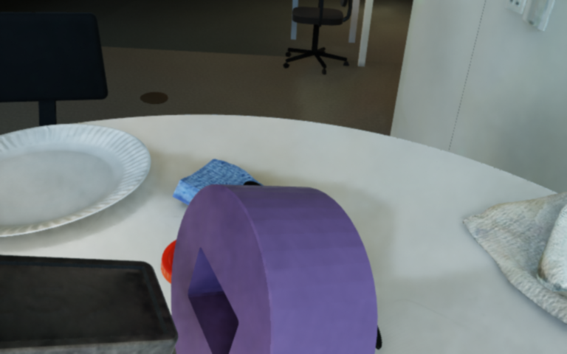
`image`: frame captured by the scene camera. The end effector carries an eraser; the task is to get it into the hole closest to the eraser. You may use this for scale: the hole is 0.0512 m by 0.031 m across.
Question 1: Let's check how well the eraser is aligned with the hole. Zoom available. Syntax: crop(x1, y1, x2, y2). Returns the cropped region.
crop(0, 24, 330, 354)
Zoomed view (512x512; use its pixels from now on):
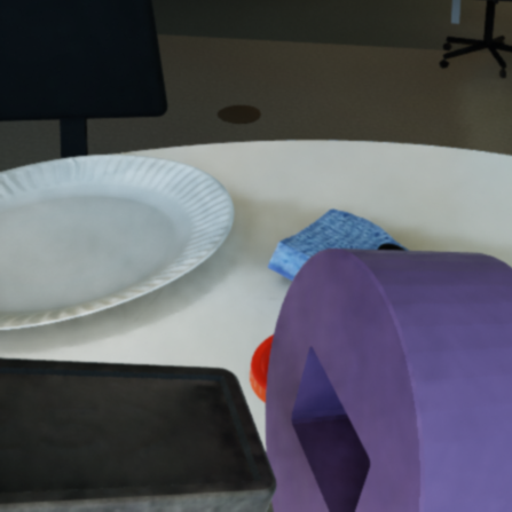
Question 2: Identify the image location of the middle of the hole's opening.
(326, 438)
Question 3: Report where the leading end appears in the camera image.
(241, 464)
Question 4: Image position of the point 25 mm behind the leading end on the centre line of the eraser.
(148, 467)
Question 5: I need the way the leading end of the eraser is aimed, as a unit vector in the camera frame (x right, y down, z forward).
[0.81, 0.14, 0.58]
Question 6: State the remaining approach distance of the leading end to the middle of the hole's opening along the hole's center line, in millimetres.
25 mm
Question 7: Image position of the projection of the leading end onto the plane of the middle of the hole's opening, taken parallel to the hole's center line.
(323, 454)
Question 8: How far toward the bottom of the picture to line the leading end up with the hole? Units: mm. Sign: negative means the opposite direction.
-4
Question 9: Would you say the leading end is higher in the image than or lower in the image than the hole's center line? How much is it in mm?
4 mm lower
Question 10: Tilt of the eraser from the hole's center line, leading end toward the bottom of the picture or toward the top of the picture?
down
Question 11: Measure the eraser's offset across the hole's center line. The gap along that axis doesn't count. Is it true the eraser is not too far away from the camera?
No
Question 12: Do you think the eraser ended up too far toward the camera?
No
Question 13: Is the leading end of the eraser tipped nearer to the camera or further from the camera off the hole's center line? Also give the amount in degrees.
5.4° further
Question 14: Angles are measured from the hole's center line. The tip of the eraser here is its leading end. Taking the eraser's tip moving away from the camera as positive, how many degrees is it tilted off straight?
5.4°
